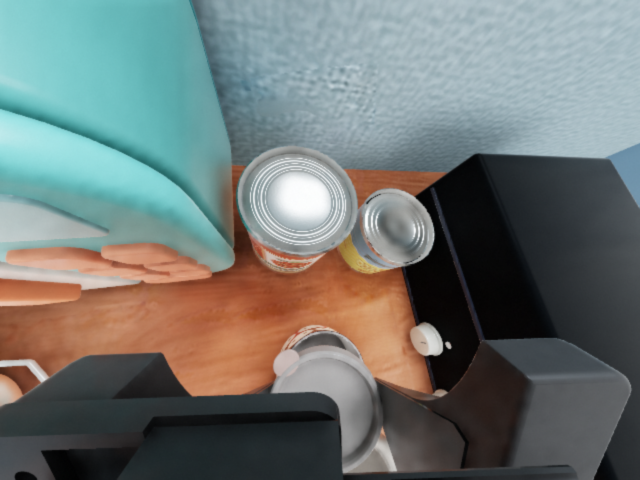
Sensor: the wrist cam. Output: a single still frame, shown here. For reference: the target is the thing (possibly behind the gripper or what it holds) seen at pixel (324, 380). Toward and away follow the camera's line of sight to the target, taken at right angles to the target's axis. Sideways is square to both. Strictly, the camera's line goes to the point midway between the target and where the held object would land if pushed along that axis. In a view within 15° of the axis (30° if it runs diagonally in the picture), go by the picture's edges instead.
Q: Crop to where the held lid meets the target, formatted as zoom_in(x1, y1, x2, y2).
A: zoom_in(220, 260, 440, 480)
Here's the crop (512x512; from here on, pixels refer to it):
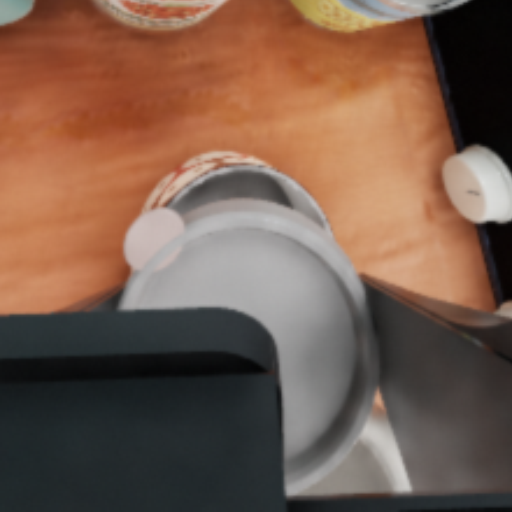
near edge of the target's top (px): (187, 183)
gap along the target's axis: 11.0 mm
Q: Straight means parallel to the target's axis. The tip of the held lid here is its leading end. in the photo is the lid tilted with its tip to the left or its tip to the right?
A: right
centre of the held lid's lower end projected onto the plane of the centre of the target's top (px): (234, 309)
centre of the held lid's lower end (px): (244, 328)
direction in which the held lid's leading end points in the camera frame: [0.01, 0.09, 1.00]
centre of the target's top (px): (242, 280)
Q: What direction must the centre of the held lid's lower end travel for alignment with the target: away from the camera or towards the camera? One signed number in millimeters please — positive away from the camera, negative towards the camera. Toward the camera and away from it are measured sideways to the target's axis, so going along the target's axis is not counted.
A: -4.6
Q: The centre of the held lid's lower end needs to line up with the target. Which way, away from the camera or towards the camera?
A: towards
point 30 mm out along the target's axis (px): (275, 331)
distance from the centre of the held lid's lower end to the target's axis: 7.5 mm
